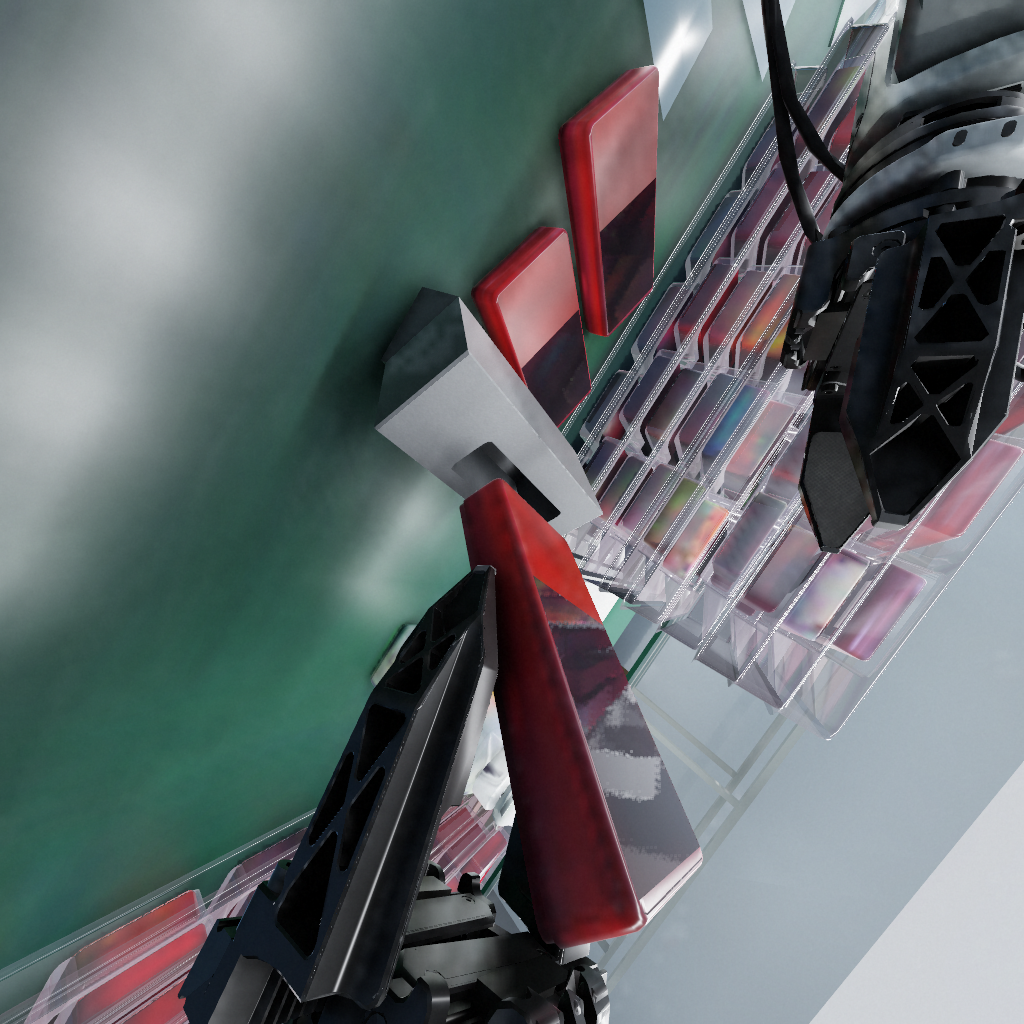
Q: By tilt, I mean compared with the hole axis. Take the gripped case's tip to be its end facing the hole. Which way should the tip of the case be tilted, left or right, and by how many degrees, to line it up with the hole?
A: Right, 4.2 degrees

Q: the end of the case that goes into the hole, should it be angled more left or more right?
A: right
